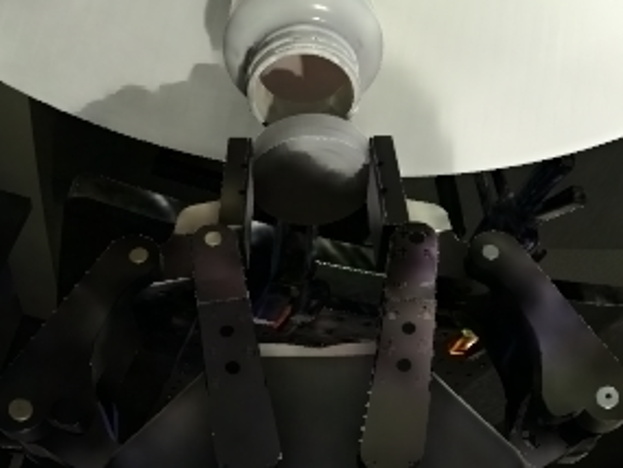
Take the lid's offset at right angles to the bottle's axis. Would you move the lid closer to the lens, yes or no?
Yes

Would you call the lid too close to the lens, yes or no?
No

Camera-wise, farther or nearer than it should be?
Farther

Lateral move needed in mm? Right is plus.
-2 mm

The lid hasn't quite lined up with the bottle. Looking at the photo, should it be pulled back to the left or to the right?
It should be pulled back to the left.
